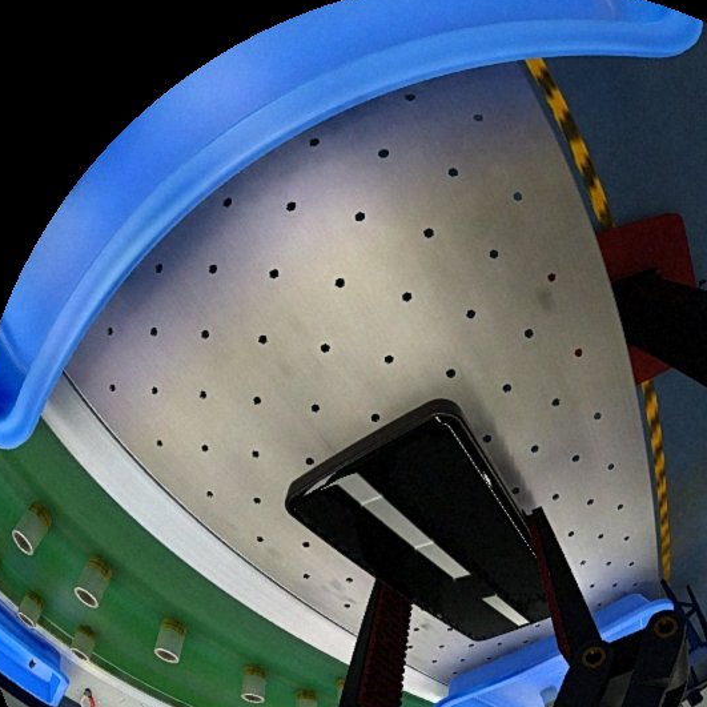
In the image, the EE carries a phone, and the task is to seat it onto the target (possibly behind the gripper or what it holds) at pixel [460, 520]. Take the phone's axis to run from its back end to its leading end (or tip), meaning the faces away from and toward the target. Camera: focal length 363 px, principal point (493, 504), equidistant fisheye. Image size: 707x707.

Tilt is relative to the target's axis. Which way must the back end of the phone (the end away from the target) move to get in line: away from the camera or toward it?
Toward it
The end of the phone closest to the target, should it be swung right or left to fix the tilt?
It should be swung left.
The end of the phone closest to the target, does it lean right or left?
It leans right.
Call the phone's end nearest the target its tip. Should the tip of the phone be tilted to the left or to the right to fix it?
The tip should be tilted to the left.
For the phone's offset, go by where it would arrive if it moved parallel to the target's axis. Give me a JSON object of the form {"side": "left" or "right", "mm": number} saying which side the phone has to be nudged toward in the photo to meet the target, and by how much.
{"side": "right", "mm": 3.0}
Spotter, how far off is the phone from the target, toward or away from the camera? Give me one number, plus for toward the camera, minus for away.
+13.3 mm
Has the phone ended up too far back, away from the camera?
No
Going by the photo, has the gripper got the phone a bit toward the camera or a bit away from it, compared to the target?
A bit toward the camera, 13.3 mm.
